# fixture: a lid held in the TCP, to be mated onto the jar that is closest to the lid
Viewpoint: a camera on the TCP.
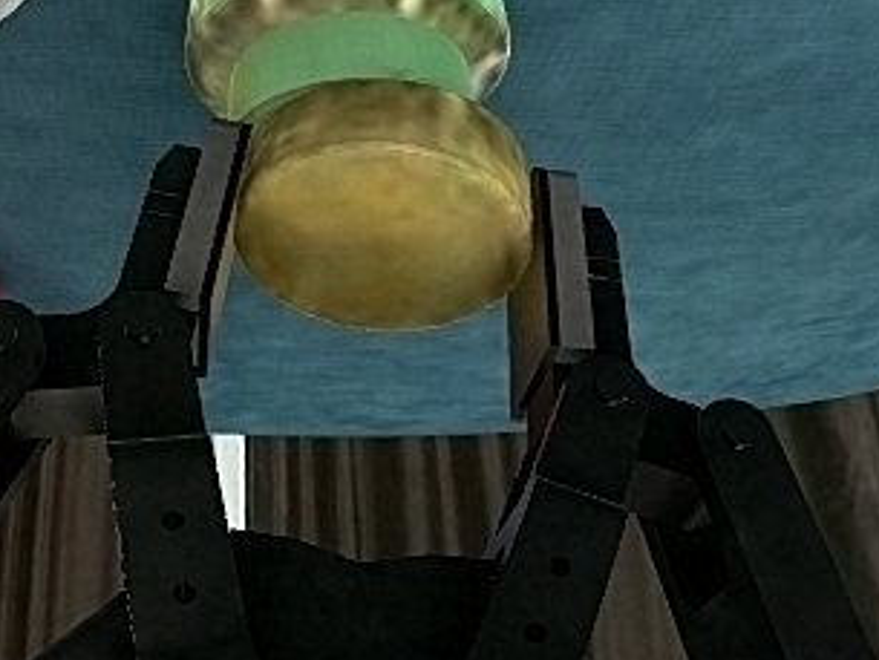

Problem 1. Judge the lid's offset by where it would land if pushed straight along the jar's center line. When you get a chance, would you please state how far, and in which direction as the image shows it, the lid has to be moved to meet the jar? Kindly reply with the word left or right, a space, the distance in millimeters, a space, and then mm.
left 5 mm
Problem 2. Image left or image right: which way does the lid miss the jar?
Image right
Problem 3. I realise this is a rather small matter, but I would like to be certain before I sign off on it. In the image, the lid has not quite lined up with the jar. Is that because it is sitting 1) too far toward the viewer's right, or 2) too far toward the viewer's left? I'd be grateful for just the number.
1
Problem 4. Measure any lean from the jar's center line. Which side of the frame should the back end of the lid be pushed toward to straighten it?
Right
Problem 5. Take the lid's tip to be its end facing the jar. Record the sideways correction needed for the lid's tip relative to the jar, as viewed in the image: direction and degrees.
Left, 7°
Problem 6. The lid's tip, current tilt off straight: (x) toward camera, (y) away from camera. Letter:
y
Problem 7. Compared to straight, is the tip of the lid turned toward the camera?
No
